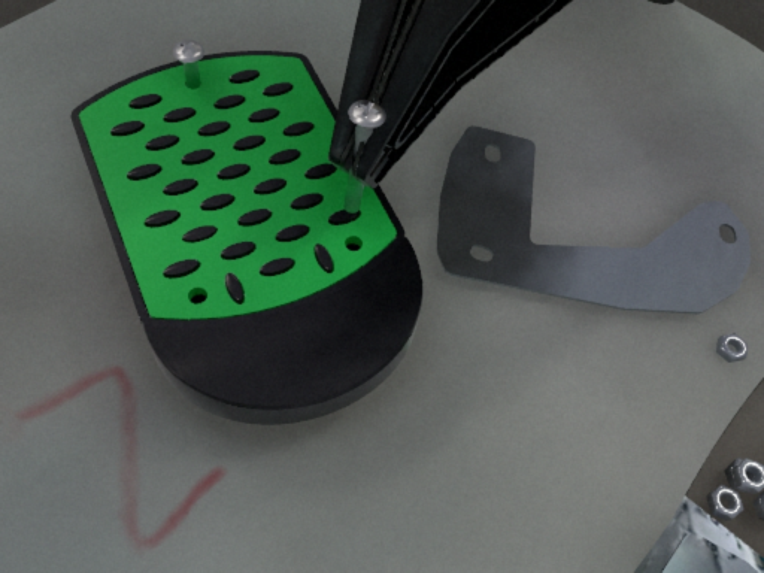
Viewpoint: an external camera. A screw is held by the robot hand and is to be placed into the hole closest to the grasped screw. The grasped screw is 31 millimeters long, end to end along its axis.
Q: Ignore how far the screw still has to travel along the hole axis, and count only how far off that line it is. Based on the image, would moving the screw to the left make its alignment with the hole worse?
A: Yes
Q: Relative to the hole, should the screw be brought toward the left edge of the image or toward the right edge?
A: It should be brought toward the right edge.
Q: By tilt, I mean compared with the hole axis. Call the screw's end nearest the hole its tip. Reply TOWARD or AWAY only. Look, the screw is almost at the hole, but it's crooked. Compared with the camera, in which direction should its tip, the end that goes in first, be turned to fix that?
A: AWAY
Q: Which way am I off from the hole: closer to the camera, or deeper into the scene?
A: Deeper into the scene.
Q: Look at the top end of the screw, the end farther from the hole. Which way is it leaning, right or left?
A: Right
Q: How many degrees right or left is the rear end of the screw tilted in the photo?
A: 2.6° right.
